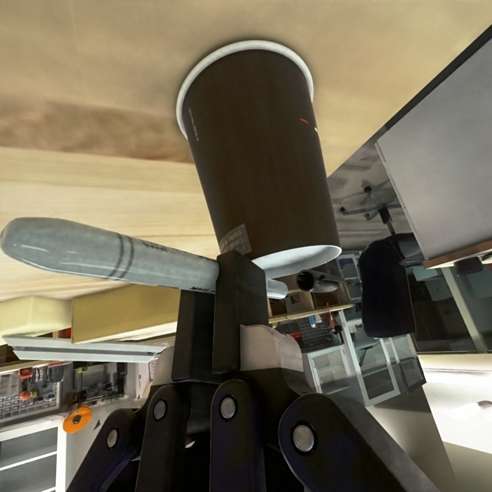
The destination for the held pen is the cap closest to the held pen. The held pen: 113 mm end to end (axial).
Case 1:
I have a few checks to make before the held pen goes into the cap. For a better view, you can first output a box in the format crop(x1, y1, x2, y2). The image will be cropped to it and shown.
crop(230, 250, 330, 350)
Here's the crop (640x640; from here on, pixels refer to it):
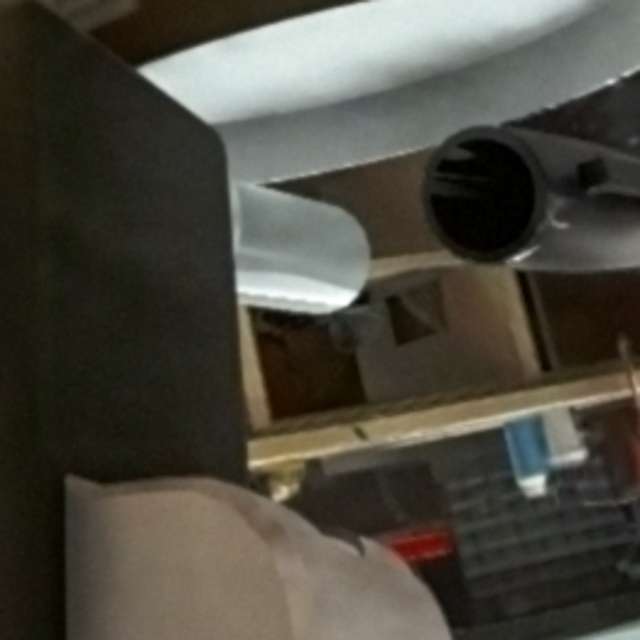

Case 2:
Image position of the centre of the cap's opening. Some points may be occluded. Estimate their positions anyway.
[481, 194]

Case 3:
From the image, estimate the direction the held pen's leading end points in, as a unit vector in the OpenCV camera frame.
[0.52, 0.22, 0.82]

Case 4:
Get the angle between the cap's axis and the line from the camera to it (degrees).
25 deg

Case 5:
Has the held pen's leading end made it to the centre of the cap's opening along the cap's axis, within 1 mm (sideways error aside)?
No

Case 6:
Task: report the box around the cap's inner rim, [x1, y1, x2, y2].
[430, 137, 535, 251]

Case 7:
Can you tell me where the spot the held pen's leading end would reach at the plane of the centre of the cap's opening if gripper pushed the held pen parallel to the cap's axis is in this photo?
[434, 263]

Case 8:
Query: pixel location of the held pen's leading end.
[320, 258]

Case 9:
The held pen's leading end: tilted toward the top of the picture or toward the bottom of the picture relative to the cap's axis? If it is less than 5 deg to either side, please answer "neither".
neither

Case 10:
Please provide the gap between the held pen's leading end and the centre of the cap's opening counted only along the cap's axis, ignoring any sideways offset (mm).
20.7 mm

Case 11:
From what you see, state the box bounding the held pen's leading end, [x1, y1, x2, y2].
[271, 204, 370, 313]

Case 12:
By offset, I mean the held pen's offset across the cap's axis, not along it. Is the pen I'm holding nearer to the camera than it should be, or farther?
It's farther than it should be.

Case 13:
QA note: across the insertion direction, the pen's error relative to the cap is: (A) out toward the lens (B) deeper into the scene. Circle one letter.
B

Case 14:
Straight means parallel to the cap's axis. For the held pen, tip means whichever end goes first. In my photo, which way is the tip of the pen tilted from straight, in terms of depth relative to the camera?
Away from the camera

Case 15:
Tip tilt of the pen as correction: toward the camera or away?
As correction, the tip should be tilted 6° toward the camera.

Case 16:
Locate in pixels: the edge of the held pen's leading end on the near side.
[370, 263]

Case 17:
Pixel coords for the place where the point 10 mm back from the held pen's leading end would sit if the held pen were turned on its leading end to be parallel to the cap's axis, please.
[254, 255]

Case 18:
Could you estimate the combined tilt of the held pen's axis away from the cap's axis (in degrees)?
7 deg
